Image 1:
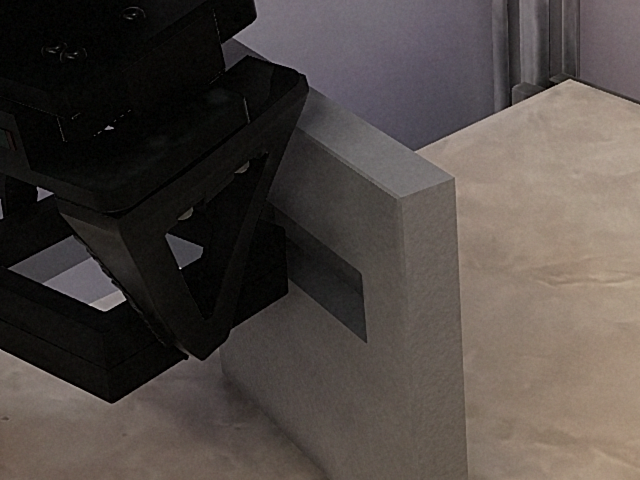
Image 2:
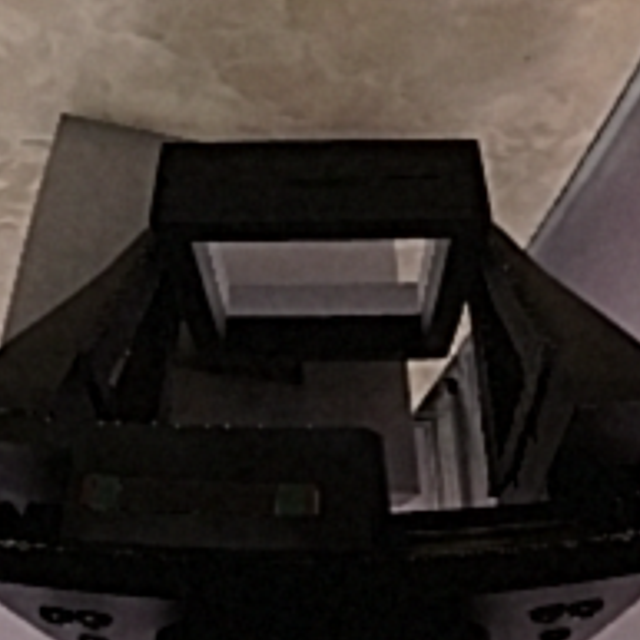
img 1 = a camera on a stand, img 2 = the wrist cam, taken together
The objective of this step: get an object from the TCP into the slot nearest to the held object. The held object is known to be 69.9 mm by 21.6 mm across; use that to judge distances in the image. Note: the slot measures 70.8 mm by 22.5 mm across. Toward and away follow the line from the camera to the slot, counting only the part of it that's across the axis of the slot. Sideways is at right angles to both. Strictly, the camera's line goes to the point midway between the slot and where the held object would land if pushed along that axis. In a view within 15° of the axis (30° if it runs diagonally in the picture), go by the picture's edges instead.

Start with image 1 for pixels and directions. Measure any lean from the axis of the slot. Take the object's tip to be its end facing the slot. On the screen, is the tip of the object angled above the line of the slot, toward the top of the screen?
Yes

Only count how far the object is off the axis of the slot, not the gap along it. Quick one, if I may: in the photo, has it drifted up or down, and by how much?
Up, 17.7 mm

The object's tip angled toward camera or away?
away

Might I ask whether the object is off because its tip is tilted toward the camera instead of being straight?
No

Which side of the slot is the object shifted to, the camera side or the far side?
The far side, 28.0 mm.

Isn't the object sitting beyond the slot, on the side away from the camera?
Yes
